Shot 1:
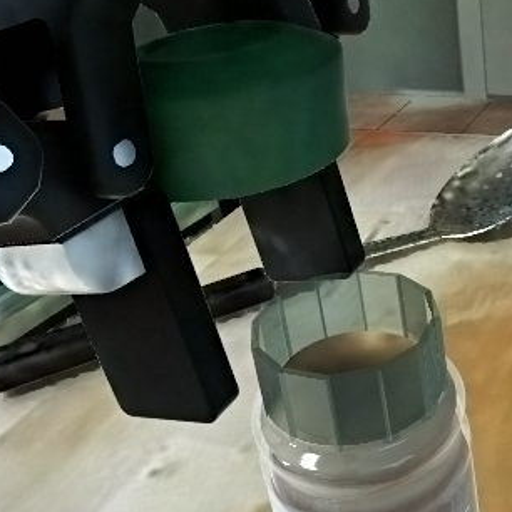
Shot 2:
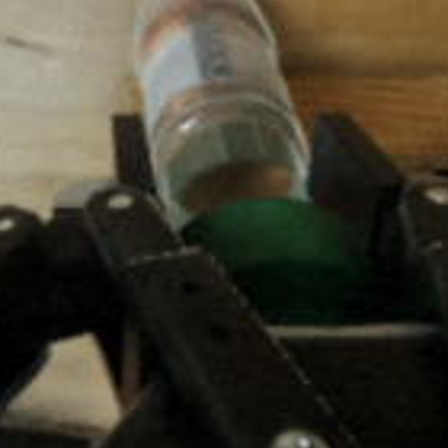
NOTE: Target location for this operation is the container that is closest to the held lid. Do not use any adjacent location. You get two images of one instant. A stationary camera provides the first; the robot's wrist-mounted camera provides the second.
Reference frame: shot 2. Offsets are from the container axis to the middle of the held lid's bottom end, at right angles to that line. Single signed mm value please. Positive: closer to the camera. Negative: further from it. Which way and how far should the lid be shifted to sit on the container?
-14

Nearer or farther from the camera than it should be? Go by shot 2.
nearer

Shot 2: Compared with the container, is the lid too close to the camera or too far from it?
Too close
